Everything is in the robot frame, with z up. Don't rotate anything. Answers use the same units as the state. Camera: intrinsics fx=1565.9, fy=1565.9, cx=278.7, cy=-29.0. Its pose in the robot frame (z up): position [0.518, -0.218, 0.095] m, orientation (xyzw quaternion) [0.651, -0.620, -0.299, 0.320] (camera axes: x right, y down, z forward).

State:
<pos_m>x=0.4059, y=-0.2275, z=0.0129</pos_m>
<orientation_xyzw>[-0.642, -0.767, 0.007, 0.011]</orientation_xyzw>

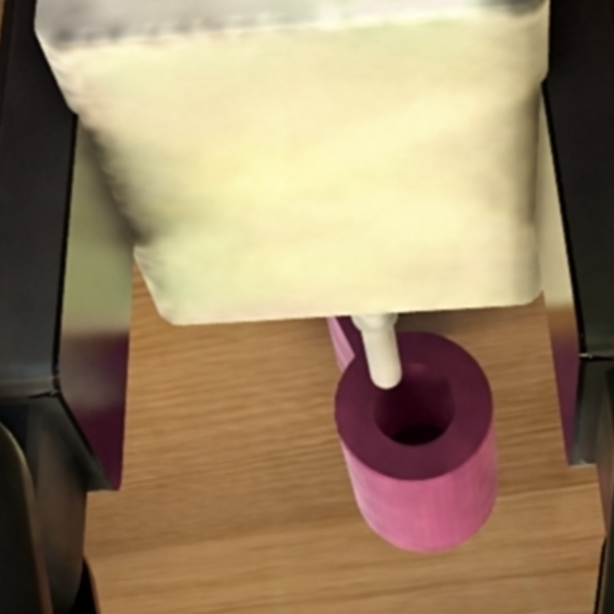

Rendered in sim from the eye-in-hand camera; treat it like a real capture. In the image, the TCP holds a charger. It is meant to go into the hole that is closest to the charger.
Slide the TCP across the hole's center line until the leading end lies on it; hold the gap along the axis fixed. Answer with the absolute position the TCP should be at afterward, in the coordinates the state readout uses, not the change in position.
x=0.4064, y=-0.2302, z=0.0149
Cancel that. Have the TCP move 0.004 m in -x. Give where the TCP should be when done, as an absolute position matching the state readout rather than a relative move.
x=0.4019, y=-0.2275, z=0.0129
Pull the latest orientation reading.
[-0.642, -0.767, 0.007, 0.011]
